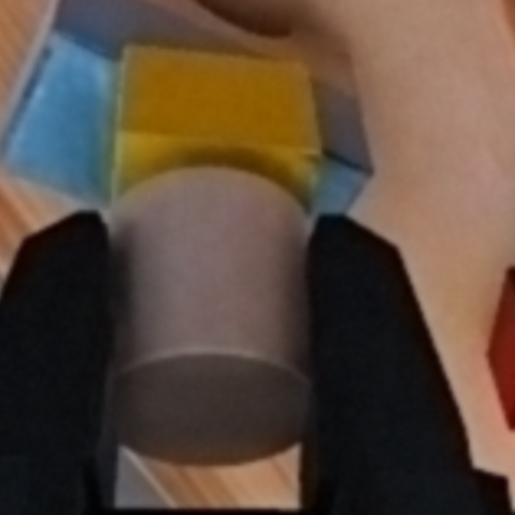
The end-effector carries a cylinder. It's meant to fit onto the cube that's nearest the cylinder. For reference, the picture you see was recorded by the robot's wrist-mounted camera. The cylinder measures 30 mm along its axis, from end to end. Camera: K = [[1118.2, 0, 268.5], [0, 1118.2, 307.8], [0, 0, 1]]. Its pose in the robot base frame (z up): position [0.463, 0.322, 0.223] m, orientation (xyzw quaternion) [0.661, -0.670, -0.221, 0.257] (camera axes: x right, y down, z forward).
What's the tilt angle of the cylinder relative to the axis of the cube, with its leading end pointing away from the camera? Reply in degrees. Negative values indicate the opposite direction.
-14
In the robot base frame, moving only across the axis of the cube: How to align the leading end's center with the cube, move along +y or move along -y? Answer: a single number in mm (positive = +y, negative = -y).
0
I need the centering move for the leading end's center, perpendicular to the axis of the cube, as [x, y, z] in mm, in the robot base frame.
[-3.2, -0.2, 0.0]
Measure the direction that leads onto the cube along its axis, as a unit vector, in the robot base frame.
[0.00, 0.00, -1.00]
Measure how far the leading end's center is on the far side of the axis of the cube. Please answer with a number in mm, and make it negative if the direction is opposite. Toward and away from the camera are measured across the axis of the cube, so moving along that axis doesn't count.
-3
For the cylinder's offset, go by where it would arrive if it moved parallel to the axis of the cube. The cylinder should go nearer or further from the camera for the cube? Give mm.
Further, 3 mm.
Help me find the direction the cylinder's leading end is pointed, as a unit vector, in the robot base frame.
[0.25, -0.03, -0.97]
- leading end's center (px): (207, 232)
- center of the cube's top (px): (209, 228)
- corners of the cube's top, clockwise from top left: (114, 135), (324, 156), (292, 309), (103, 294)
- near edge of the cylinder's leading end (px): (205, 160)
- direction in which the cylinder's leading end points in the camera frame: [-0.02, -0.81, 0.59]
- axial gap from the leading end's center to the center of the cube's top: 5 mm
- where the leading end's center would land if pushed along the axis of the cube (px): (207, 210)
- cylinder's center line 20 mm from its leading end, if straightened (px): (209, 322)
